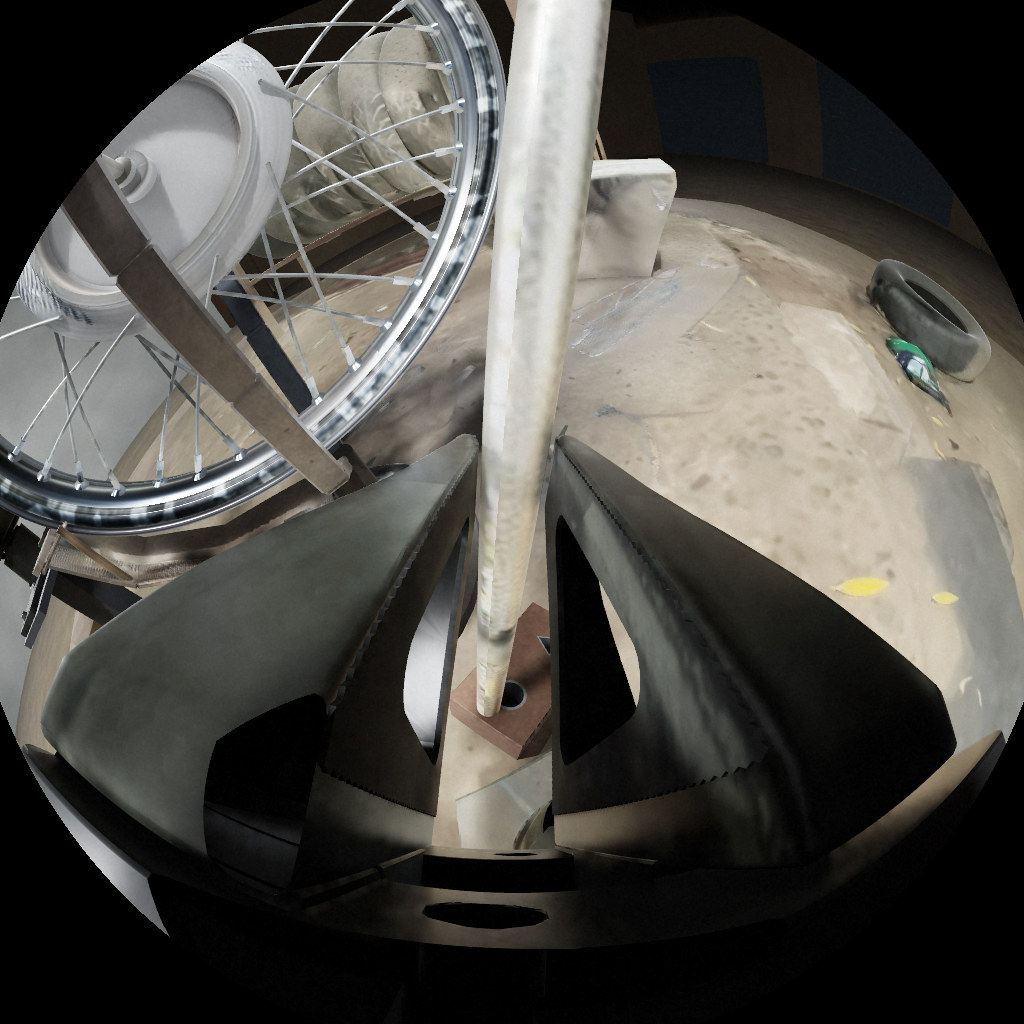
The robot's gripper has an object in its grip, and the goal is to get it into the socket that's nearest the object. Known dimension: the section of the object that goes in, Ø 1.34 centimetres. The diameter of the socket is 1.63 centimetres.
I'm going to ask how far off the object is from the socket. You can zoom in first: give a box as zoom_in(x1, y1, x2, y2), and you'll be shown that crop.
zoom_in(430, 620, 570, 760)
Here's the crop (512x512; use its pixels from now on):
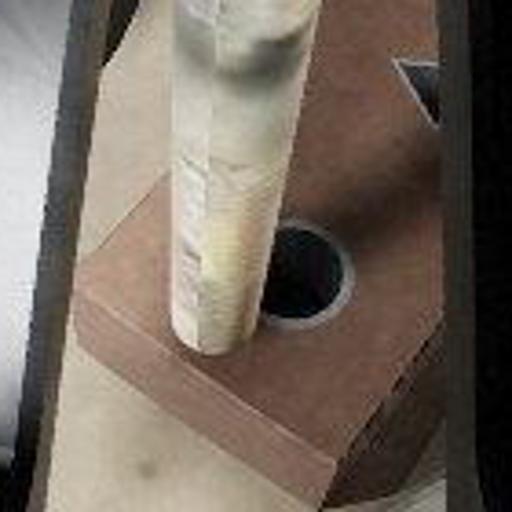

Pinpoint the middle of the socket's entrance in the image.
(292, 273)

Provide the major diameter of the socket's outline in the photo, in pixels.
103

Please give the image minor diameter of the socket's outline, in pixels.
90

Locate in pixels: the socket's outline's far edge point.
(298, 228)

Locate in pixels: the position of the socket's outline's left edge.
(240, 265)

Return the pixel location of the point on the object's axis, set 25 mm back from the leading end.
(219, 267)

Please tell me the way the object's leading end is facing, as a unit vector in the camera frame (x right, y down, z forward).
[-0.09, 0.71, 0.70]

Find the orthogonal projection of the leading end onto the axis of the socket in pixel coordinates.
(292, 271)

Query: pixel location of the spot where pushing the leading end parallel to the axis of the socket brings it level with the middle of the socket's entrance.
(214, 316)

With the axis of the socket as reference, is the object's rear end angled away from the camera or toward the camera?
toward

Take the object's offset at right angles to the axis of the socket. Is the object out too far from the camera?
No
